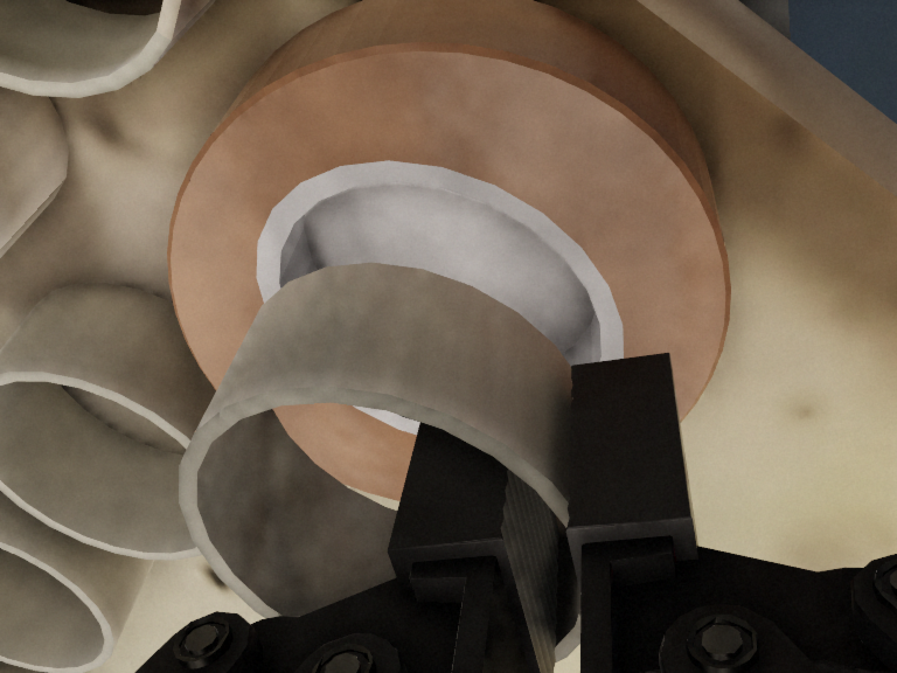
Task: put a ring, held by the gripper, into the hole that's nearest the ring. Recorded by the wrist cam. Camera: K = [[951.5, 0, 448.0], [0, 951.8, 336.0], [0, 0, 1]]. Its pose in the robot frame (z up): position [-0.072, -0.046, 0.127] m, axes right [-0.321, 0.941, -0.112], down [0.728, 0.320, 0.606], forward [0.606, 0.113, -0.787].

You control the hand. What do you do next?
Swing the ring's tail end 4.7 deg farther from the camera, pivoting on its leading end. Then slide it straight in.
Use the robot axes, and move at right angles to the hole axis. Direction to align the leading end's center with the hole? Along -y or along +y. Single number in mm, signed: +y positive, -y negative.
0.1
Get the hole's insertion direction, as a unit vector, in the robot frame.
[0.00, 0.00, -1.00]
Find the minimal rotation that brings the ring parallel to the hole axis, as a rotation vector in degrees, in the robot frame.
[-1, 5, 0]
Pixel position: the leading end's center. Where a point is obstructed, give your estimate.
(422, 409)
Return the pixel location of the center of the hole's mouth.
(441, 319)
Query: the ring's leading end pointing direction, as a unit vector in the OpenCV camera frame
[0.11, -0.54, 0.84]
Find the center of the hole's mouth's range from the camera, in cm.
9.8 cm
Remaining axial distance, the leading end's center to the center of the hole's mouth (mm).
13.8 mm
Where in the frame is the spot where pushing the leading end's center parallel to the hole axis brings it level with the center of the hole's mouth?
(440, 320)
